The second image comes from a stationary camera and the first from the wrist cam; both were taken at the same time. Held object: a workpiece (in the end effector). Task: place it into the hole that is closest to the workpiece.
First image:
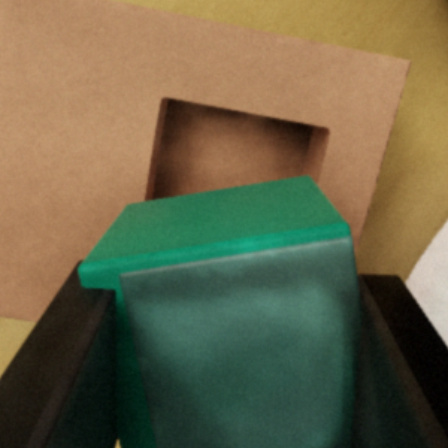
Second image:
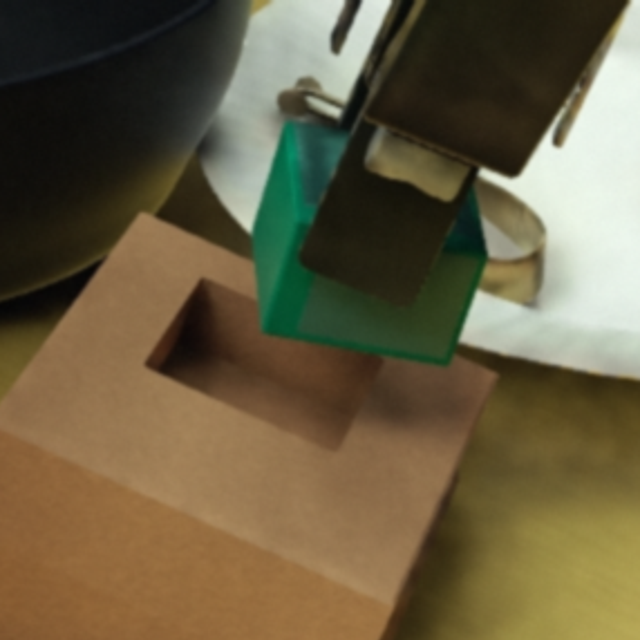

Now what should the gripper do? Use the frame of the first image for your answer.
Swing the workpiece's rear end 4° to the far side, pivoting on its leading end. Twist it 20° clockwise, as seen from its rear end. Move the workpiece 9 mm to the near side. Then guide it straight in.

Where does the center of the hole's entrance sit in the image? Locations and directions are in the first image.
(230, 196)

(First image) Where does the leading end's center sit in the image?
(233, 279)

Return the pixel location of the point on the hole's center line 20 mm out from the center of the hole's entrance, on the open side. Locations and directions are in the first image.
(232, 236)

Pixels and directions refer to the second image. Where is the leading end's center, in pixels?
(348, 299)

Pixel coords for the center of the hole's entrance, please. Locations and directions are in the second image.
(267, 362)

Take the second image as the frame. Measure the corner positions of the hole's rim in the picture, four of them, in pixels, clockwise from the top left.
(202, 275), (386, 359), (336, 454), (142, 366)

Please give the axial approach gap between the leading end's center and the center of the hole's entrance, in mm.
18

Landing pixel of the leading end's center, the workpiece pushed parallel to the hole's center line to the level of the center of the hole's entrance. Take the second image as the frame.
(315, 378)

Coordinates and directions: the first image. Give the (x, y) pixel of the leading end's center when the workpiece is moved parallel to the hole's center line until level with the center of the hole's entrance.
(231, 235)

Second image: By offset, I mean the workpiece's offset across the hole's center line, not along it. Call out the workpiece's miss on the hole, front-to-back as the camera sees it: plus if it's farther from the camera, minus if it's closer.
+1 mm

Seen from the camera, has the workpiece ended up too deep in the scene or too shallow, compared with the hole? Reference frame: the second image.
Too deep
